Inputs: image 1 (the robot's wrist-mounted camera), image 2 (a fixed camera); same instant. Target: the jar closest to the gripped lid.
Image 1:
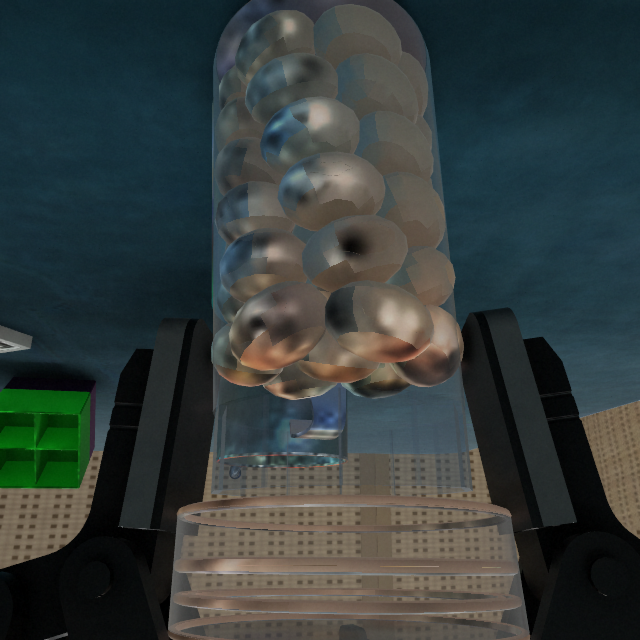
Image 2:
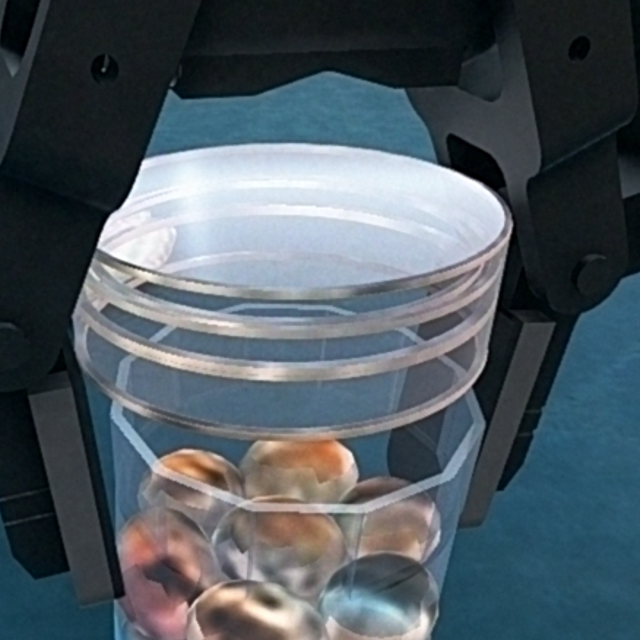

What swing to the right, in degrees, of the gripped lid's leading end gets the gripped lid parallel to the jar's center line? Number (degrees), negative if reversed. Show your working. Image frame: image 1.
Leading end at (342, 513)
10 mm back along its center line: (342, 578)
If it were straight, that would be at (343, 578)
The difference has a component of 0.8 px to the left
At about 6.09 px/mm, that's 0.8 / 6.09 = 0.1 mm
Its tail end leans asin(0.1 / 10) = 1° that way, so its leading end points to the right
=> -1
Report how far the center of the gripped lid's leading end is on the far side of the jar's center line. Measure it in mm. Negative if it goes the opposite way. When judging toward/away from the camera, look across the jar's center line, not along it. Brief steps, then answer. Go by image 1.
Image 1: leading end at (342, 513), jar at (341, 492)
Image 2: leading end at (279, 333), jar at (296, 391)
Let g be the gap along the axis, d the offset away from image 1's camera, and s the offset to the right in image 1
s ≈ 0.1 mm
In image 1 it looks 3.5 mm out along the axis: 1.0 g + 0.04 d = 3.5
In image 2 it looks 7.7 mm out along the axis: 0.83 g - 0.52 d + 0.2 s = 7.7
Solving: g = 3.8 mm, d = -8.6 mm
=> -8.6
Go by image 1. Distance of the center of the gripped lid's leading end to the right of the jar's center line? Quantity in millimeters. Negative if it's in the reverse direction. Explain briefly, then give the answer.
Leading end at (342, 513), jar at (341, 492)
Gap along the axis ≈ 3.9 mm
Pushed straight on, it lands at (341, 490)
Its miss has a component of 0.6 px to the right
Scale that way ≈ 5.54 px/mm
Offset = 0.6 / 5.54 = 0.1 mm
=> 0.1
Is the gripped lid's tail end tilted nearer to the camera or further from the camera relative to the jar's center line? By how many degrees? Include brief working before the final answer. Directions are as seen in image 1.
If it were straight, the gripped lid would be seen about 89° from end-on
It's seen about 85° from end-on
Its tail end leans 89 - 85 = 4° nearer to the camera, so its leading end points further from the camera
=> 4° nearer
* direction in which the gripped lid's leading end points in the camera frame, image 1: [0.01, -0.91, 0.41]
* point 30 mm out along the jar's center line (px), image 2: (316, 163)
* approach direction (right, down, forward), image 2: [-0.03, 0.76, 0.64]
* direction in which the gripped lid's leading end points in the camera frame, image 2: [0.00, 0.81, 0.59]
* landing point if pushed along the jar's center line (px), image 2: (277, 357)
